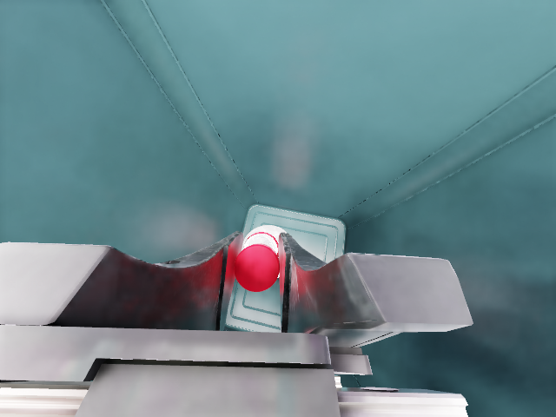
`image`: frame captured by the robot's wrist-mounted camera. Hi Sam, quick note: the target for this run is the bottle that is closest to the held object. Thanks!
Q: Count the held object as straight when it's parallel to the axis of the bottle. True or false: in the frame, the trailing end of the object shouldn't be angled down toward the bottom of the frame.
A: True
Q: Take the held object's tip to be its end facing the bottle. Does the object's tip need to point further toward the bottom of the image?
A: Yes
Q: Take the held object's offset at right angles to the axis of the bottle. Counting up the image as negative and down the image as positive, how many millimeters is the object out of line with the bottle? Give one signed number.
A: +11.1 mm
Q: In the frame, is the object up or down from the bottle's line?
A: It's down from the line in the frame.
